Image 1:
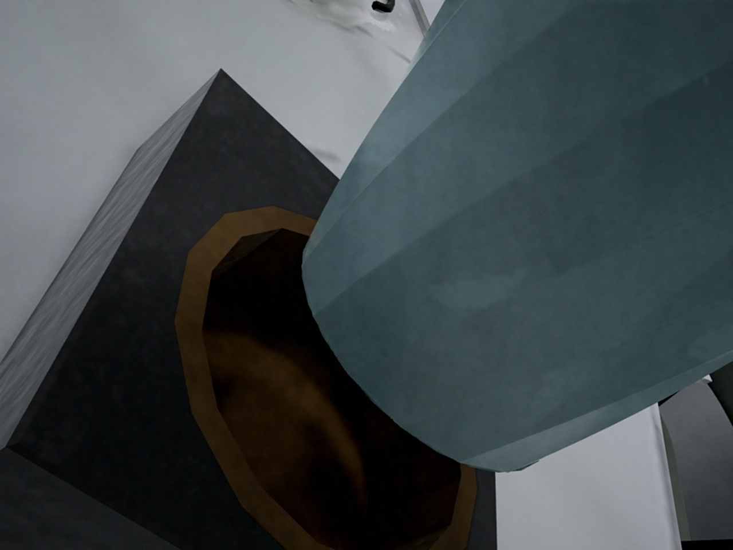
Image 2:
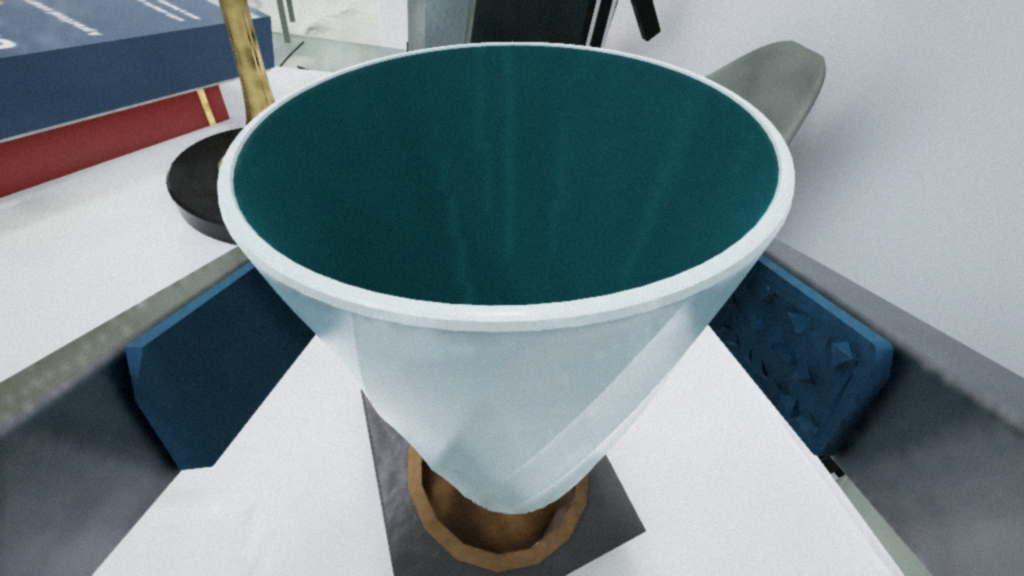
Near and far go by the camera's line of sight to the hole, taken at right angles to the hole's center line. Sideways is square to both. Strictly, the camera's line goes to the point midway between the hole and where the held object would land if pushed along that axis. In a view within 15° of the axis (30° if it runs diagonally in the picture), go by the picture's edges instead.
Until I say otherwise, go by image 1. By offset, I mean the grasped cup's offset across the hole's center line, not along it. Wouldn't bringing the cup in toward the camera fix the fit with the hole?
Yes
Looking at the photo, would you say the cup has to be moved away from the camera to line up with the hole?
No
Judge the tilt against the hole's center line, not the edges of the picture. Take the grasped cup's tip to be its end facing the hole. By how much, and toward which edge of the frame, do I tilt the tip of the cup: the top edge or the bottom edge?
13° toward the top edge
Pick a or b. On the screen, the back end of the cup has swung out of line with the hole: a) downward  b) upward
b
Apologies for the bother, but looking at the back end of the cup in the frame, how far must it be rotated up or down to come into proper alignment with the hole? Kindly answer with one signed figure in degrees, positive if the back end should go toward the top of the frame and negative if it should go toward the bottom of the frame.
-13°
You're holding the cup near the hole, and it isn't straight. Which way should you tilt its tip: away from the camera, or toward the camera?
toward
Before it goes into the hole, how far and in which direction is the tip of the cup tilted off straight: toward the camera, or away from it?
2° away from the camera
